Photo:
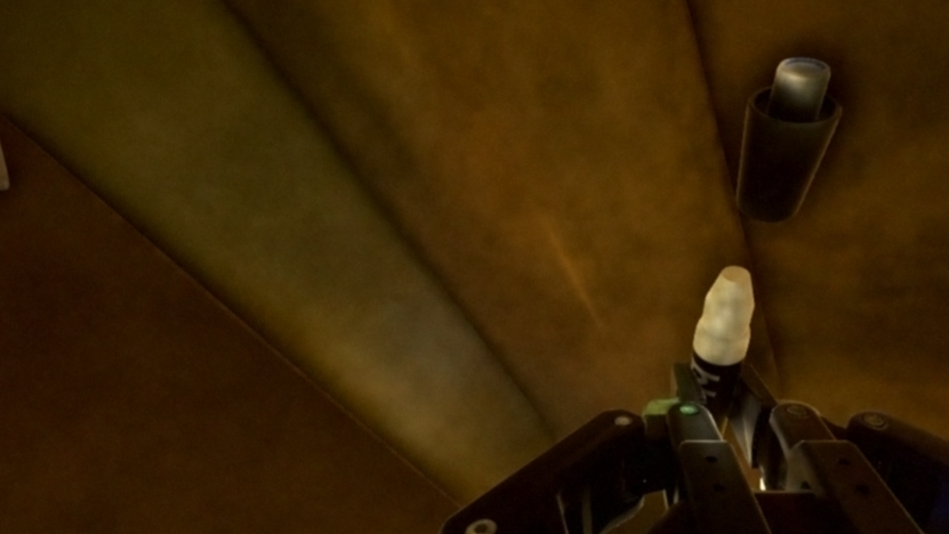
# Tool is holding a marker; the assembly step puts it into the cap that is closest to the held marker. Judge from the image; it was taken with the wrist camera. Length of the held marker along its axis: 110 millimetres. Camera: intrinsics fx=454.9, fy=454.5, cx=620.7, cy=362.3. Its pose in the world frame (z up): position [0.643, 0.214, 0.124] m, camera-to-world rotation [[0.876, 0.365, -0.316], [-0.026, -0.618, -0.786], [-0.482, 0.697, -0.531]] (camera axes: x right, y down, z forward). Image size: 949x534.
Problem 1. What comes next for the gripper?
Tilt the marker's tail end 6.5 degrees away from the viewer, pivoting on its leading end. Shift the marker 3.1 mm to the right and 3.1 mm away from the viewer. Then push it straight in.

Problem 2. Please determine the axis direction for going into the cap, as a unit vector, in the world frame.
[0.02, 1.00, 0.01]

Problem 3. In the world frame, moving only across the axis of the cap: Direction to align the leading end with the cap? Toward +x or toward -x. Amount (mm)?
+x, 2.5 mm

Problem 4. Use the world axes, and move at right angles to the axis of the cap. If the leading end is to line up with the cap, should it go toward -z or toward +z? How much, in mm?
-z, 3.6 mm

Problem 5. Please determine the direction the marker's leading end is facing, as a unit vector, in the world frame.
[-0.02, 0.99, -0.10]
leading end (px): [736, 274]
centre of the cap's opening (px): [767, 203]
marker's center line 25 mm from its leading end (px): [721, 338]
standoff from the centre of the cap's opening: 21.4 mm
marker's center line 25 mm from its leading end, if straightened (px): [721, 332]
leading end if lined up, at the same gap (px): [748, 269]
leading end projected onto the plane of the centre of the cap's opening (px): [752, 208]
